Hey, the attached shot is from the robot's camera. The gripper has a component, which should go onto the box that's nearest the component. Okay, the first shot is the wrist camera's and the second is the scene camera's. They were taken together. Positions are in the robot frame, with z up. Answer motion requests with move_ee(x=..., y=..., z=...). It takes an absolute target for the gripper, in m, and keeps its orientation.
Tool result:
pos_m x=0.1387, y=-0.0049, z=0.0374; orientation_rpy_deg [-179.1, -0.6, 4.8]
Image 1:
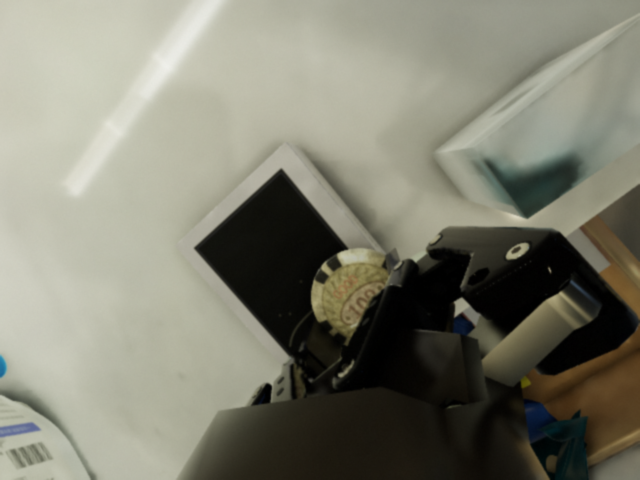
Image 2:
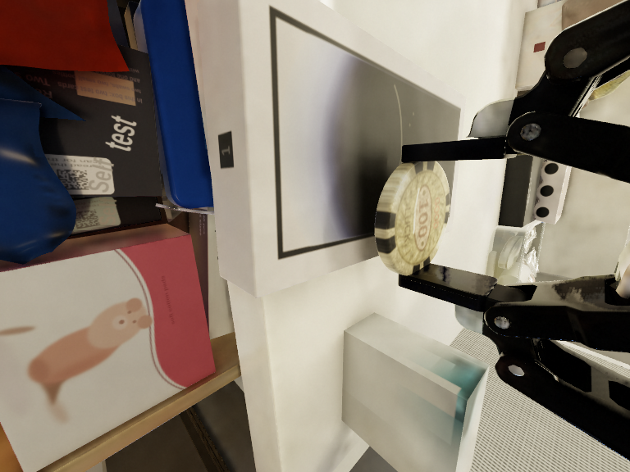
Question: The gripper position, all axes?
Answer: x=0.1387, y=-0.0049, z=0.0374
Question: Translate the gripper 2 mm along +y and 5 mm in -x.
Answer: move_ee(x=0.1337, y=-0.0029, z=0.0374)
